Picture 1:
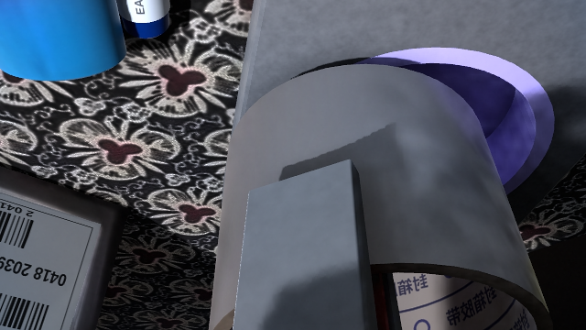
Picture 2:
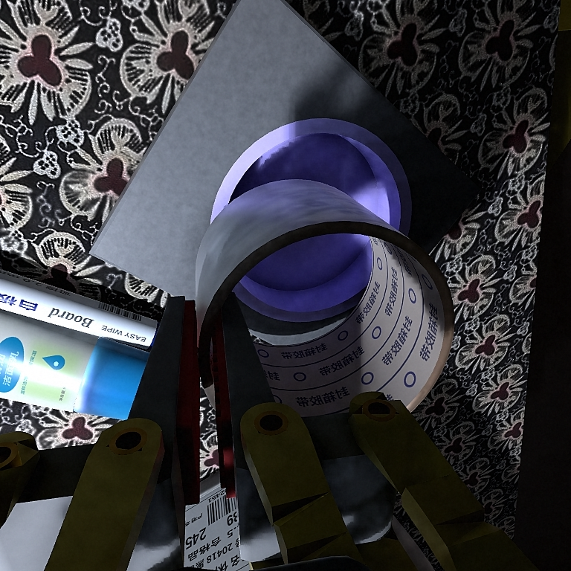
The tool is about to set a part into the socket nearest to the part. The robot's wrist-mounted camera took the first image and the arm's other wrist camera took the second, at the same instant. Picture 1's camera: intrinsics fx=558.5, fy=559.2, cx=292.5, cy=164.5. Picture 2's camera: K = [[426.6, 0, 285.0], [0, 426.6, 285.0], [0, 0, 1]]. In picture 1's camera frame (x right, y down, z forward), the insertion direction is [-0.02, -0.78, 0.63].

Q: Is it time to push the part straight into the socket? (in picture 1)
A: Not yet. Tilt the part's rear end 3.8° farther from the camera, pivoting on its leading end. Move the part 17.3 mm right and 9.9 mm farther from the camera. Then guide it straight in.
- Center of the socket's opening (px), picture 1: (408, 156)
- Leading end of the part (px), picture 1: (354, 165)
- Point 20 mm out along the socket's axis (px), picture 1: (418, 206)
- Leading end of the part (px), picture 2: (290, 272)
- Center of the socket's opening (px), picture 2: (316, 230)
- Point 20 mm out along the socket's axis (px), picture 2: (332, 246)
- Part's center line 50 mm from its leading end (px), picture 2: (321, 333)
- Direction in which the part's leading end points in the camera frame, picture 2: [-0.19, -0.41, 0.89]
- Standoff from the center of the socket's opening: 8.4 mm
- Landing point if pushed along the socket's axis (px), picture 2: (285, 264)
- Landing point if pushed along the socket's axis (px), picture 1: (352, 145)
